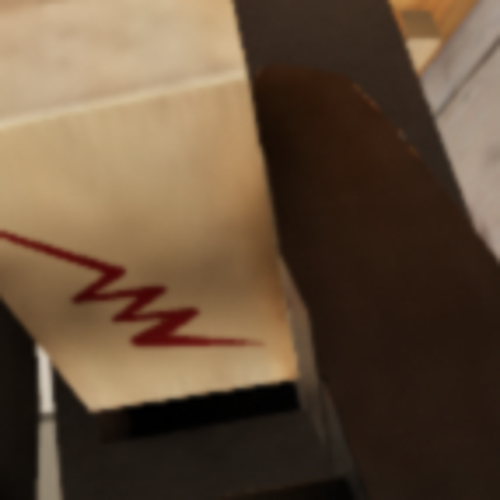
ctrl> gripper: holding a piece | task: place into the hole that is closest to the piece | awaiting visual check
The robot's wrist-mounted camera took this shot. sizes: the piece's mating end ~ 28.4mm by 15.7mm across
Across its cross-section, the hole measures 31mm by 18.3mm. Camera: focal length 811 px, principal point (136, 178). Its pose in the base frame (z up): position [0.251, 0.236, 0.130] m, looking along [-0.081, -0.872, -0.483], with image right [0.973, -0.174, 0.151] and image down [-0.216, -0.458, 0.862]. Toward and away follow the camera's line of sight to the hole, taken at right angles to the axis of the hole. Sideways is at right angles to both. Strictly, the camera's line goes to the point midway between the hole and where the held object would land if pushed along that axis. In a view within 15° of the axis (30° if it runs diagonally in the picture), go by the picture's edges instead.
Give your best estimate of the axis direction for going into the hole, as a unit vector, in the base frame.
[0.00, -1.00, 0.00]
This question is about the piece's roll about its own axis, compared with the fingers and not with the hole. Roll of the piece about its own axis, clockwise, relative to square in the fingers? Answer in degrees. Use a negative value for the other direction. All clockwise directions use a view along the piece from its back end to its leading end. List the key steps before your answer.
Across its leading end, its midline runs from (89, 360) to (288, 328)
Square in the fingers, that would run from (89, 363) to (288, 325)
So it's rolled about 2° clockwise
=> +2
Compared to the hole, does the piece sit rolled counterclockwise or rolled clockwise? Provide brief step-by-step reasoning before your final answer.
Across its leading end, its midline runs from (89, 360) to (288, 328)
Matched to the hole, that would run from (89, 364) to (287, 325)
So it's rolled about 2° clockwise
=> Clockwise
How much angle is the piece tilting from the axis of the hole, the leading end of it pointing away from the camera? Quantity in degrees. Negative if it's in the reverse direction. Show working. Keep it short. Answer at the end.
Leading end at (187, 344)
50 mm back along its center line: (96, 124)
If it were straight, that would be at (117, 180)
The difference has a component of 61.6 px farther from the camera
At about 9.77 px/mm, that's 61.6 / 9.77 = 6.3 mm
Its back end leans asin(6.3 / 50) = 7° that way, so its leading end points closer to the camera
=> -7
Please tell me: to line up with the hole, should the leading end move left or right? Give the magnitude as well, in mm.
Left, 0.2 mm
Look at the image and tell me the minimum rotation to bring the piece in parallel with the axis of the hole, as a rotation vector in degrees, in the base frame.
[7, 0, -1]
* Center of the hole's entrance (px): (194, 364)
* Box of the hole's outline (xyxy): [87, 288, 311, 445]
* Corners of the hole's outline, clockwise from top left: (87, 325), (283, 288), (311, 407), (101, 445)
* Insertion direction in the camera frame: [0.17, 0.46, 0.87]
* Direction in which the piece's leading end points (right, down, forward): [0.21, 0.56, 0.80]
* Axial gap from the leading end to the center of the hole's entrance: 10.5 mm
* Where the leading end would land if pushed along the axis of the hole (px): (195, 364)
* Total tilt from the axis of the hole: 7°
